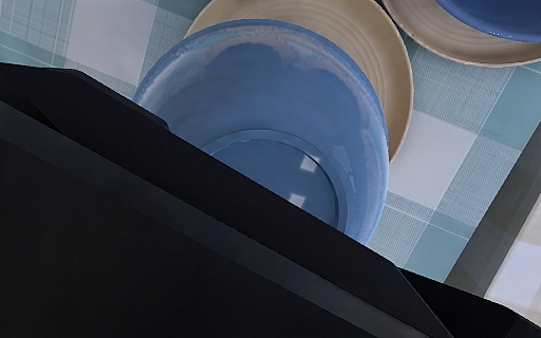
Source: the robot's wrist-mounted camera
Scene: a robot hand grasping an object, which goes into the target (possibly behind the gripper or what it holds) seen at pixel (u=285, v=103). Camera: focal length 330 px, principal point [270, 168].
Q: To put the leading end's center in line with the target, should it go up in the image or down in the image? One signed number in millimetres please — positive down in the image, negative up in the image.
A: -35
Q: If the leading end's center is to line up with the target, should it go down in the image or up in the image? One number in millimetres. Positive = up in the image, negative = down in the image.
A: 35
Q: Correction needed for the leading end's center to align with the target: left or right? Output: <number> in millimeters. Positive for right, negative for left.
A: 11
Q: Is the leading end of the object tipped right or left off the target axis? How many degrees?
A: 11 deg left
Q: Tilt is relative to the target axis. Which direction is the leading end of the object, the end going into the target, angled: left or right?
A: left
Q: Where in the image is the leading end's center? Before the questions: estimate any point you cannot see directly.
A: [257, 160]
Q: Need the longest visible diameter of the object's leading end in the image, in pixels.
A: 263
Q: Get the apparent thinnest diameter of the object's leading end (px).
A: 254
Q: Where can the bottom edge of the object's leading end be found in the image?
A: [258, 274]
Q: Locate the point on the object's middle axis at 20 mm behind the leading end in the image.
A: [258, 169]
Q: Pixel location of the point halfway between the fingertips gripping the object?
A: [254, 220]
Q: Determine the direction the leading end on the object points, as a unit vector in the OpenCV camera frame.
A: [-0.04, -0.28, 0.96]
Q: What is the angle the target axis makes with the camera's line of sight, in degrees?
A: 6
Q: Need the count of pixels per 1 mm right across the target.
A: 1.2
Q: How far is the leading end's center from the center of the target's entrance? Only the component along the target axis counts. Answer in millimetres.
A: Unclear from nearly end-on: roughly 58 to 87 mm. A side view would help.
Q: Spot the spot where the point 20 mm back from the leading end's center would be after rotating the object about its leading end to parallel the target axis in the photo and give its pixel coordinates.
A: [251, 167]
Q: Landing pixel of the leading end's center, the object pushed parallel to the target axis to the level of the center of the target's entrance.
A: [272, 144]
